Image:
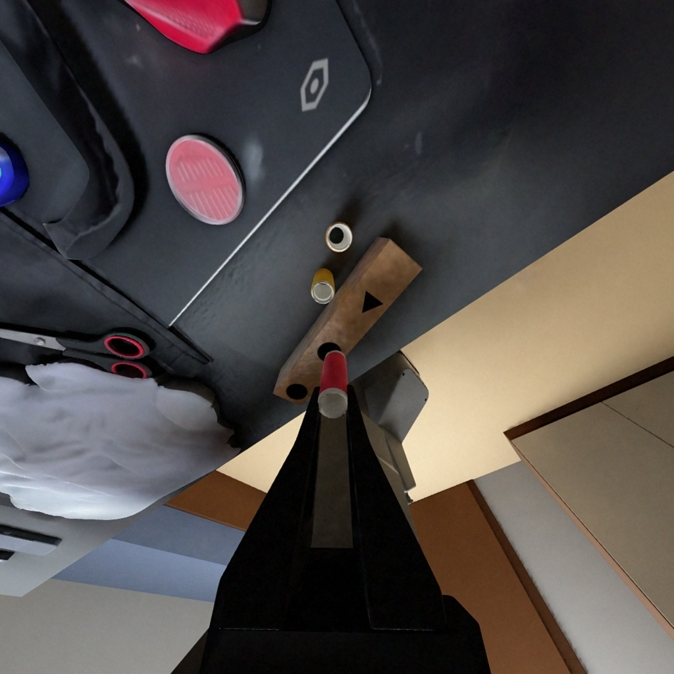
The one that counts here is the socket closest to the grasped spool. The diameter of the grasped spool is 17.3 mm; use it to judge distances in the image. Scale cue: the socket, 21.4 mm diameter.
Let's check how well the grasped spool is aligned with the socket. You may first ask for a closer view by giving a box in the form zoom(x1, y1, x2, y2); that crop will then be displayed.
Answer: zoom(260, 290, 400, 430)
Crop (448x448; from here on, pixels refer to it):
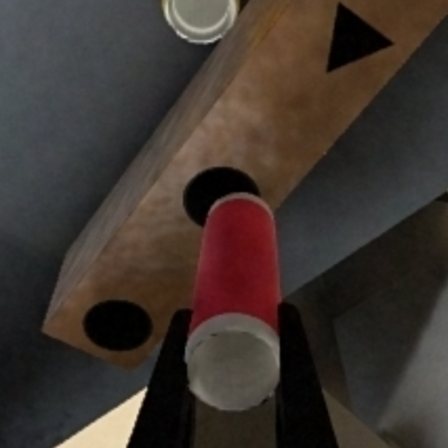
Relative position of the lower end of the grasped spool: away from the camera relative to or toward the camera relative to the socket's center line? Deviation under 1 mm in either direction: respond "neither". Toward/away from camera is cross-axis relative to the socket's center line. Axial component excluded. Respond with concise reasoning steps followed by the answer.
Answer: Leading end at (240, 222), socket at (221, 200)
Gap along the axis ≈ 30.4 mm
Pushed straight in, it lands at (236, 162)
Its miss has a component of 36.6 px toward the camera
Scale that way ≈ 2.87 px/mm
Offset = 36.6 / 2.87 = 12.8 mm
=> Toward
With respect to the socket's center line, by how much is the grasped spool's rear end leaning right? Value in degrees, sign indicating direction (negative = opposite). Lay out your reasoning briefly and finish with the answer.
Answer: Leading end at (240, 222)
50 mm back along its center line: (234, 344)
If it were straight, that would be at (250, 382)
The difference has a component of 14.2 px left
At about 5.57 px/mm, that's 14.2 / 5.57 = 2.5 mm
Its rear end leans asin(2.5 / 50) = 3° that way, so its leading end points right
=> -3
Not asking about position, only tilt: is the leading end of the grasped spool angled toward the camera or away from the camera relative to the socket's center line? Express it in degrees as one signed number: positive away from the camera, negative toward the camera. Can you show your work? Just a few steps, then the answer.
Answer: If it were straight, the grasped spool would be seen about 35° from end-on
It's seen about 25° from end-on
Its rear end leans 35 - 25 = 10° toward the camera, so its leading end points away from the camera
=> 10
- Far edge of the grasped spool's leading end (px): (241, 253)
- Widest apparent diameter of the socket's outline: 70 px
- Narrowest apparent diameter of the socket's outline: 59 px
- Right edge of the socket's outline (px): (257, 198)
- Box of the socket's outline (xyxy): [186, 169, 256, 228]
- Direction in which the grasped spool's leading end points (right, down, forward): [0.01, -0.32, 0.95]
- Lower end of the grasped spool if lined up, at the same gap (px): (223, 263)
